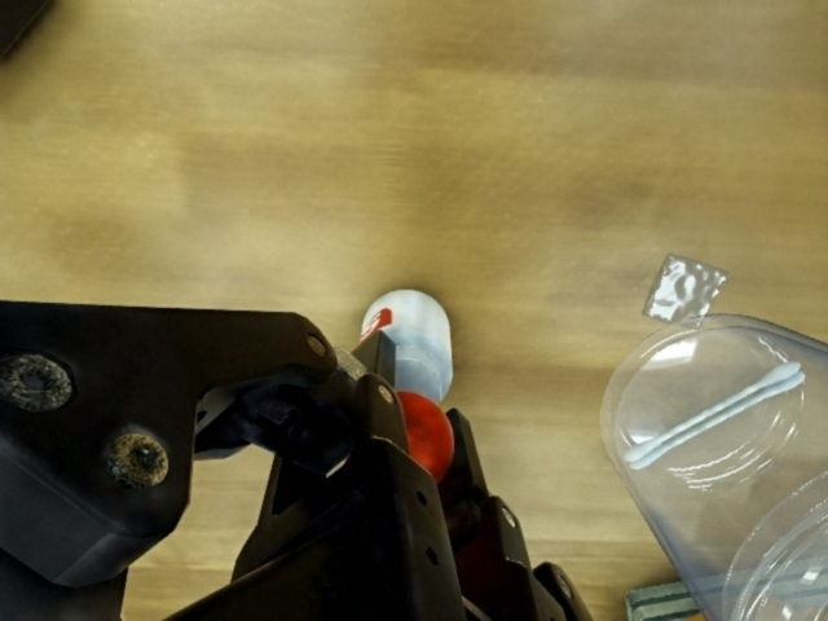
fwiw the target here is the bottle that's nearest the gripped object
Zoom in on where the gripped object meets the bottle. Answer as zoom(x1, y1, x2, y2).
zoom(280, 310, 490, 520)
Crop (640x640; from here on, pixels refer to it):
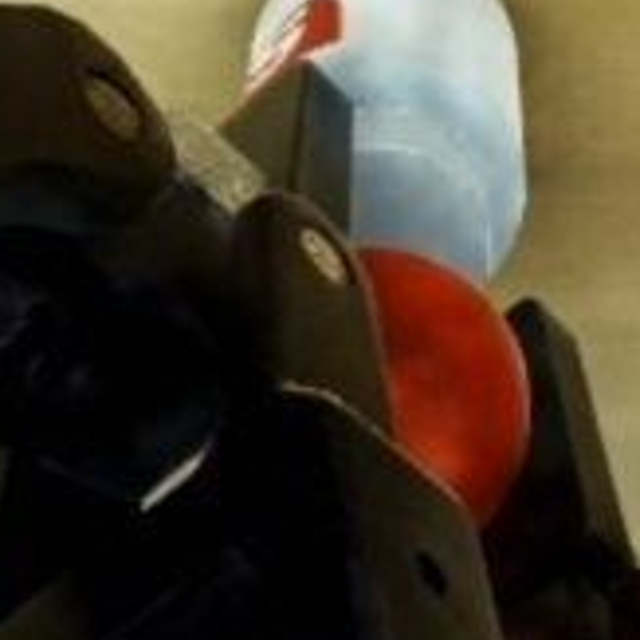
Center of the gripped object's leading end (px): [359, 391]
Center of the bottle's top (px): [376, 251]
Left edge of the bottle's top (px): [260, 246]
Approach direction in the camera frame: [0.00, -0.32, 0.95]
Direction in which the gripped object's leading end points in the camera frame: [-0.02, -0.32, 0.95]
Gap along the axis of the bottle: 12 mm
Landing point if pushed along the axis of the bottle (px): [364, 315]

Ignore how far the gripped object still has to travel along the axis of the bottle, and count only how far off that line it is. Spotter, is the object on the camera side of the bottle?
No

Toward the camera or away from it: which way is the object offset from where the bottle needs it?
Away
